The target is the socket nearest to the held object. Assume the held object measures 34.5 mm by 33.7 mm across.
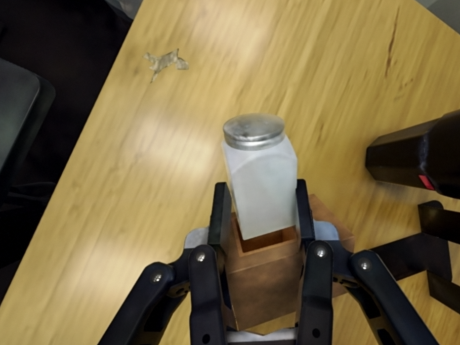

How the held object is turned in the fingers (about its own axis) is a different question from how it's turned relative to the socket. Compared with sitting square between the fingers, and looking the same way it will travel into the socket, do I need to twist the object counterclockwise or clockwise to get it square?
clockwise
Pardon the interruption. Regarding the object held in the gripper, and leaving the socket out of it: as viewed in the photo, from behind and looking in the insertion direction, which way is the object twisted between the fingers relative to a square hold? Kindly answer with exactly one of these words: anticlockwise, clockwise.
anticlockwise
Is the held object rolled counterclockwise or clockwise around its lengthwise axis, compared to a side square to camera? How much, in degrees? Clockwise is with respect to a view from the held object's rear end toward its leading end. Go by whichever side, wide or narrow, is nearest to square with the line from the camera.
12.6° counterclockwise
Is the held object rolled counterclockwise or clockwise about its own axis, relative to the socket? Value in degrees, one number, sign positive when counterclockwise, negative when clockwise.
1.1
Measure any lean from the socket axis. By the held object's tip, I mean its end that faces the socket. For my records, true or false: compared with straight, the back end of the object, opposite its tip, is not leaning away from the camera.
True
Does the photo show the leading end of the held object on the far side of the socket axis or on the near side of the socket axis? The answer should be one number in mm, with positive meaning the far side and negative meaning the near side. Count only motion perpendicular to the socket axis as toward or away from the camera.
2.5
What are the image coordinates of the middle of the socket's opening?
(264, 227)
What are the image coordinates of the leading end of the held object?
(262, 214)
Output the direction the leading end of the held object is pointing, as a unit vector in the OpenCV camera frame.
[0.05, 0.81, 0.59]
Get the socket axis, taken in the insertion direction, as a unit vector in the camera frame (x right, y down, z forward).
[0.07, 0.89, 0.45]
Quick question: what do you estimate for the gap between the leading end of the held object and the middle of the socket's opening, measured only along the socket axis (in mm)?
9.2
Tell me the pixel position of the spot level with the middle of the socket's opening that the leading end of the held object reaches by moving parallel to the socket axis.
(263, 225)
